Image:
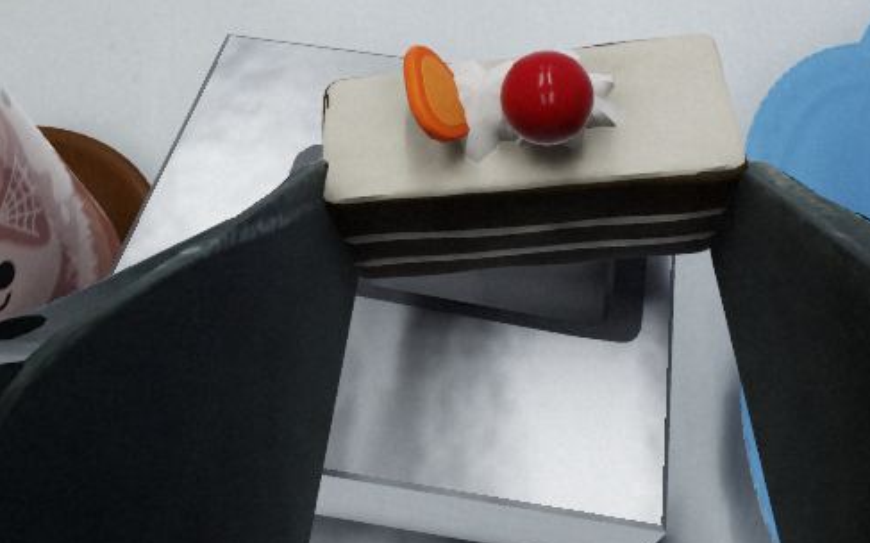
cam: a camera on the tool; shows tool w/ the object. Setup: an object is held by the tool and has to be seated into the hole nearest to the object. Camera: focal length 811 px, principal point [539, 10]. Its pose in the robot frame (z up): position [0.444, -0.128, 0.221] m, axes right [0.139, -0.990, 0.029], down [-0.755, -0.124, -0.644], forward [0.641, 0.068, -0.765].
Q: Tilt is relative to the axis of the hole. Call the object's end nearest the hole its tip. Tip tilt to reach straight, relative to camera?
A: 4° toward the camera.
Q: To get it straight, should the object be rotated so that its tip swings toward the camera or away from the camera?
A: Toward the camera
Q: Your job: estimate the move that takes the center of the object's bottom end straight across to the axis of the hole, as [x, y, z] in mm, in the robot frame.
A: [3.1, 15.4, 0.0]
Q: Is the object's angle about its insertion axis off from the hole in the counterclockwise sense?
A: Yes.
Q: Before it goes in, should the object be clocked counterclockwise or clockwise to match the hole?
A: clockwise
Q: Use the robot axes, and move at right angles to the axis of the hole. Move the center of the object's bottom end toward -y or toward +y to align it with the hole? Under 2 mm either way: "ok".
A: +y
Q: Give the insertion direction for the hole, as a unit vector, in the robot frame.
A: [0.00, 0.00, -1.00]
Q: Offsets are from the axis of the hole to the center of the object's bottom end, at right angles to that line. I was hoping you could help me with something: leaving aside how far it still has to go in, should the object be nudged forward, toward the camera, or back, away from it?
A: back
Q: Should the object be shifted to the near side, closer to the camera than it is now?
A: No
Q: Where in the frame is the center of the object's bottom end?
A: [529, 203]
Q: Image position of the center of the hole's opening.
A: [459, 233]
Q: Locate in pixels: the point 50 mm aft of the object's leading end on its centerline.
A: [529, 65]
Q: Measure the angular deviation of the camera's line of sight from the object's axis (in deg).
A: 22 deg
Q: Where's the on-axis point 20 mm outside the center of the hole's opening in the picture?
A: [454, 189]
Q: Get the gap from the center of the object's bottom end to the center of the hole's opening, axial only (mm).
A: 24.7 mm
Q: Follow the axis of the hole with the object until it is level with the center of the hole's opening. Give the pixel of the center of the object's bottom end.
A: [527, 256]
